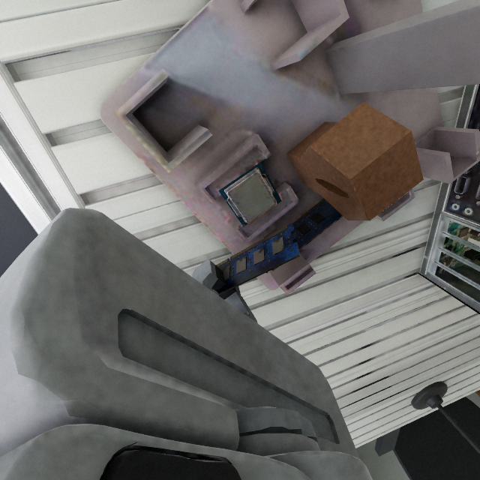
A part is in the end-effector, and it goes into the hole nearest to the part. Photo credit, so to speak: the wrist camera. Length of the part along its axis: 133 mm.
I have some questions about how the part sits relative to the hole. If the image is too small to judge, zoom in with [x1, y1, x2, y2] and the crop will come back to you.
[150, 130, 410, 390]
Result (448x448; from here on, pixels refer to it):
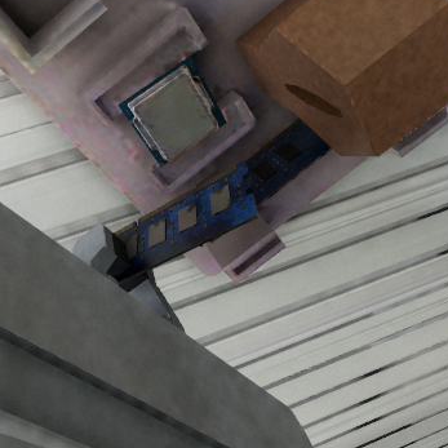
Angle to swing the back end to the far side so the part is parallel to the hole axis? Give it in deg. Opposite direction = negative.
-20
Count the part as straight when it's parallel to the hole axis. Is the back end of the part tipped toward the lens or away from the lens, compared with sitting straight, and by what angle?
Away from the lens, 20°
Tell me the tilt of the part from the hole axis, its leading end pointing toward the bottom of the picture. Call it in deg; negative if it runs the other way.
10
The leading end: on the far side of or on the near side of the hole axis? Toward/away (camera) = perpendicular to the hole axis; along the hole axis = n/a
near side
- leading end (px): (251, 186)
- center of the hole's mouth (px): (311, 99)
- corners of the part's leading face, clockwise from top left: (244, 160), (246, 162), (258, 217), (256, 214)
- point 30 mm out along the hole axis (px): (247, 150)
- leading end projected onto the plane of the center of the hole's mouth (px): (337, 118)
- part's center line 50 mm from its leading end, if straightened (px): (143, 270)
